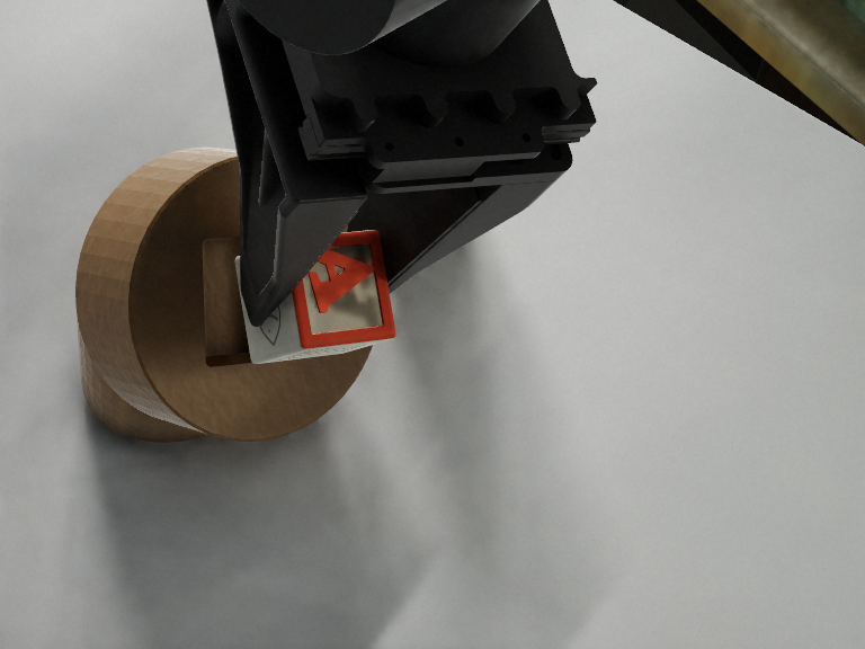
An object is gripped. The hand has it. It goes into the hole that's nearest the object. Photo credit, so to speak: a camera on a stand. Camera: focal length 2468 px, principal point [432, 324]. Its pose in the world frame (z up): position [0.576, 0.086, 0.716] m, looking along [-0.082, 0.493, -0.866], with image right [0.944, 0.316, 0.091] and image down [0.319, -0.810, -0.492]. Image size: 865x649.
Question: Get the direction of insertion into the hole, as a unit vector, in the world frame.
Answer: [-0.62, 0.33, -0.72]
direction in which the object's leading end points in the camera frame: [-0.52, 0.14, 0.84]
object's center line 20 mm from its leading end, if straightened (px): [325, 313]
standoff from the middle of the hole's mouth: 15.6 mm
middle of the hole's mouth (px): [260, 298]
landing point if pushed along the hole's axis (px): [261, 300]
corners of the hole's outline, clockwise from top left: [201, 239], [313, 230], [317, 355], [206, 368]
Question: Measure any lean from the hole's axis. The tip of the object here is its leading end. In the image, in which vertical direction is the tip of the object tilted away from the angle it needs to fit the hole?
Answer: Down
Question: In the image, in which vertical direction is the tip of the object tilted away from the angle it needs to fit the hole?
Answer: Down
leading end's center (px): [288, 305]
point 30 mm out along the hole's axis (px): [313, 309]
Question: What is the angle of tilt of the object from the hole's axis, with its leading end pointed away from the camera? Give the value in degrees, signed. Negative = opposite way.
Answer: 4.2
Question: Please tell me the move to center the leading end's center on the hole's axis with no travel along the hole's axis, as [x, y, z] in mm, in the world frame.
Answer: [-0.4, 0.2, 0.4]
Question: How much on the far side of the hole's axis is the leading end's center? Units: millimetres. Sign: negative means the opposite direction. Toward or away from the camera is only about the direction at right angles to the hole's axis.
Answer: 0.4
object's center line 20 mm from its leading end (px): [323, 294]
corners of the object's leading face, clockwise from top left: [232, 257], [326, 247], [344, 353], [250, 366]
